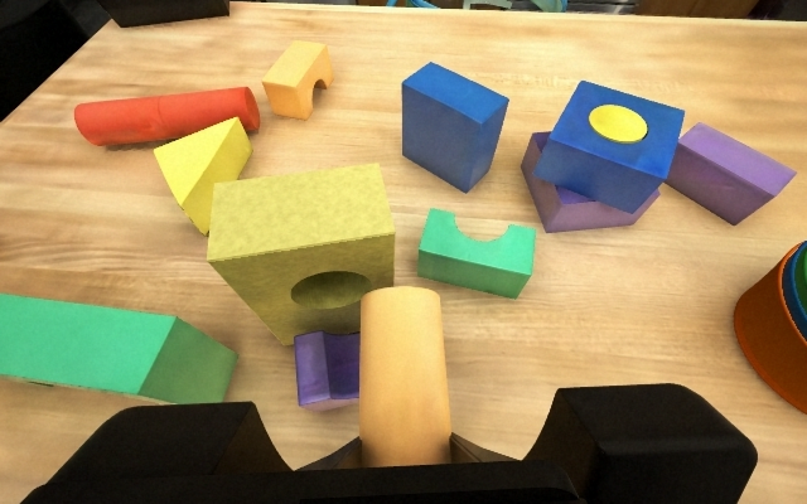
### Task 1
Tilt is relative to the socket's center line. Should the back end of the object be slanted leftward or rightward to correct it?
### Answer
It should be slanted rightward.

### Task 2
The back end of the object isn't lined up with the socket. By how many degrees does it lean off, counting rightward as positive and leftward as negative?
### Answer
-10°

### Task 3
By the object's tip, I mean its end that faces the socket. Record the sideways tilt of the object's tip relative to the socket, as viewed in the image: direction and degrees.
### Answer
Right, 10°

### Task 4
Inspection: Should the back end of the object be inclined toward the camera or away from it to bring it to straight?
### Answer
The back end should be inclined 8° toward the camera.

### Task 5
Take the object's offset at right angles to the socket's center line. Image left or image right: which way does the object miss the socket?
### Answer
Image right

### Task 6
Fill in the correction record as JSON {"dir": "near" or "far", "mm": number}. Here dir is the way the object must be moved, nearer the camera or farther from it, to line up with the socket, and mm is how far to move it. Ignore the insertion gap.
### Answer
{"dir": "far", "mm": 9}

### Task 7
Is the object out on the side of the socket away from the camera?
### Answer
No

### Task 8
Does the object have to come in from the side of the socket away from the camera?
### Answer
No
